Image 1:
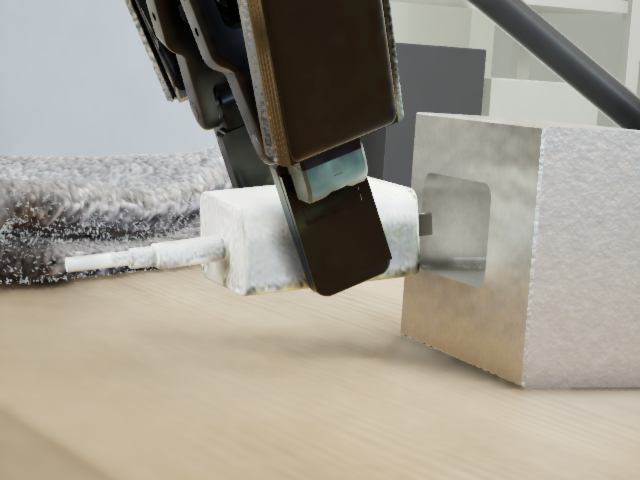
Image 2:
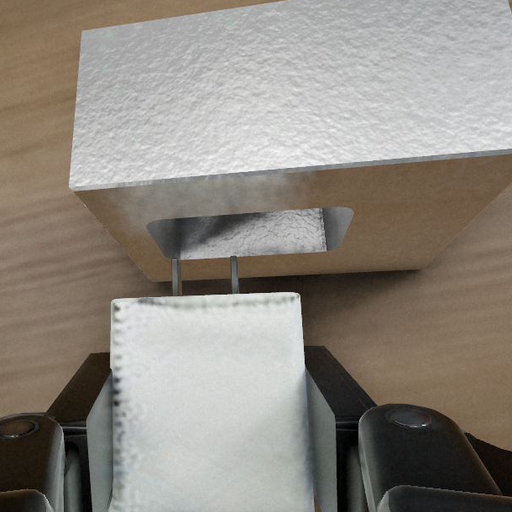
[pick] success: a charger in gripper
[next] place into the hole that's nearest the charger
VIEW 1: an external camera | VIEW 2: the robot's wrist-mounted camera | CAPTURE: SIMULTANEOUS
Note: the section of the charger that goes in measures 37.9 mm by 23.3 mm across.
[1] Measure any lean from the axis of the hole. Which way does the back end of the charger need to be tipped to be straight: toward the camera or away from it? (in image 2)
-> The back end needs to be tipped toward the camera.

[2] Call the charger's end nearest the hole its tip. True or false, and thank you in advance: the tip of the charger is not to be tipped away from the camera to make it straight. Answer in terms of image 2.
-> False

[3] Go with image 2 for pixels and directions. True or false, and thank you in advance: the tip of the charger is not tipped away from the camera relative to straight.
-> True

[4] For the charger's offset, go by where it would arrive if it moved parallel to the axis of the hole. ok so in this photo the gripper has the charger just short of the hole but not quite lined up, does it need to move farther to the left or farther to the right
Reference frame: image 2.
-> farther to the right
